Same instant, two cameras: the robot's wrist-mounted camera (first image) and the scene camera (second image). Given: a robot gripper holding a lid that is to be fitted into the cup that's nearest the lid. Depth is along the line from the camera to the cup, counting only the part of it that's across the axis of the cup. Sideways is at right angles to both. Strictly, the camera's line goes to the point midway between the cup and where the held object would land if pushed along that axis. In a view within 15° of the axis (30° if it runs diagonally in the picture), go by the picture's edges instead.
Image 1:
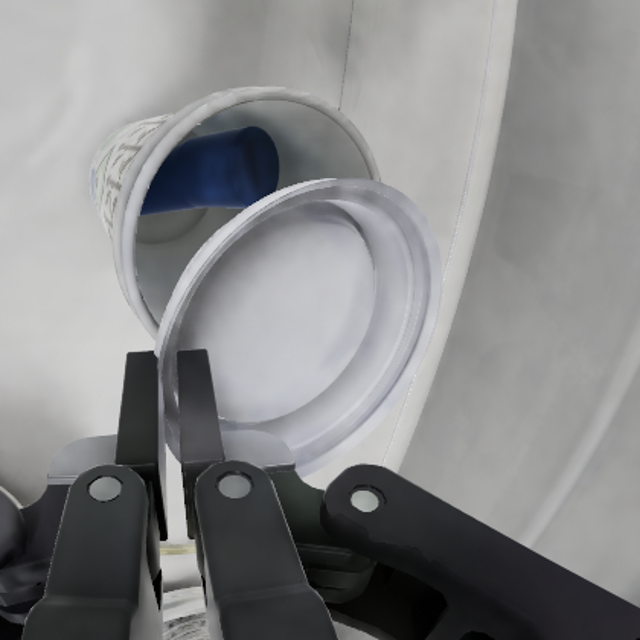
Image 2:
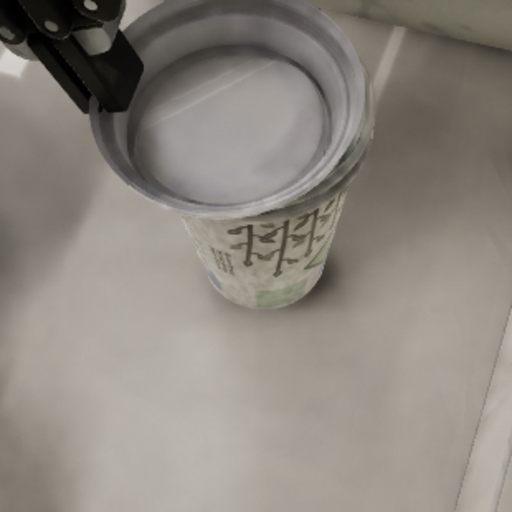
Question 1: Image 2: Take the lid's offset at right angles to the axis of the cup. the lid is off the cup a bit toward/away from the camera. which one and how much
toward, 17.6 mm
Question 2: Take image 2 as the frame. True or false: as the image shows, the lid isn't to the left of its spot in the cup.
False
